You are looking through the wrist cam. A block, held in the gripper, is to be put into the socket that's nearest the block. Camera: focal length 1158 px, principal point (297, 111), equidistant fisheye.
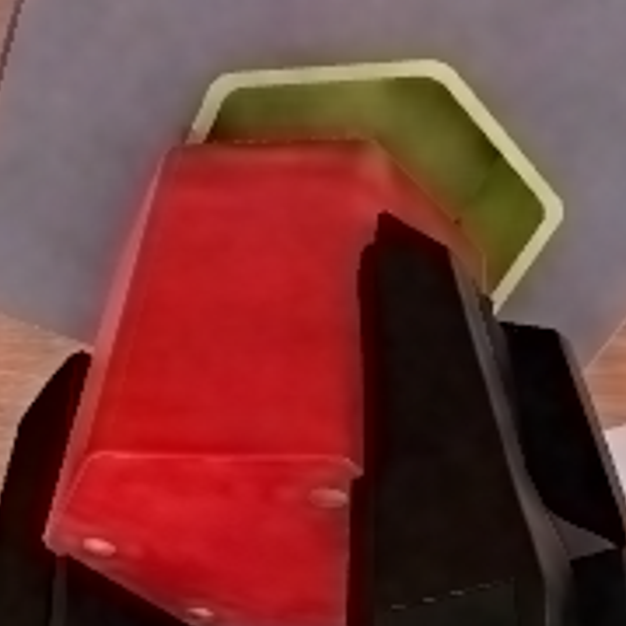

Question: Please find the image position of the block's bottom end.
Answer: (298, 263)
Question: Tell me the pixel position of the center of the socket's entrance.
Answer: (353, 225)
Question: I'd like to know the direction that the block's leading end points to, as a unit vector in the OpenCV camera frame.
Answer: [0.11, -0.66, 0.74]
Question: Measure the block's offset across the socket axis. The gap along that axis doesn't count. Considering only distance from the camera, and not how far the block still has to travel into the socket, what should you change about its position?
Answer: Move it closer to the camera
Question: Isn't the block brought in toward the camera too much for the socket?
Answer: No
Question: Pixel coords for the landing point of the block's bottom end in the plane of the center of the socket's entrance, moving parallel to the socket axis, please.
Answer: (301, 240)
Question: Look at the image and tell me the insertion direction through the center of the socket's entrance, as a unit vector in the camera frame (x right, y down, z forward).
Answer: [0.09, -0.57, 0.81]
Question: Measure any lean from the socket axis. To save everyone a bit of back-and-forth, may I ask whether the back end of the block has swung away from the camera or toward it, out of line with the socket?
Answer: Away
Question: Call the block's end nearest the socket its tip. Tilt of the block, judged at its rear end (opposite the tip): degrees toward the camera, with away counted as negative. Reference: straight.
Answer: -6°
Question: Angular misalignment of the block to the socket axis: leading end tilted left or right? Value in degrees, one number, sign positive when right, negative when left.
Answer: 1
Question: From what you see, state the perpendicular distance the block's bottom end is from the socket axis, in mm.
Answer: 6.8 mm
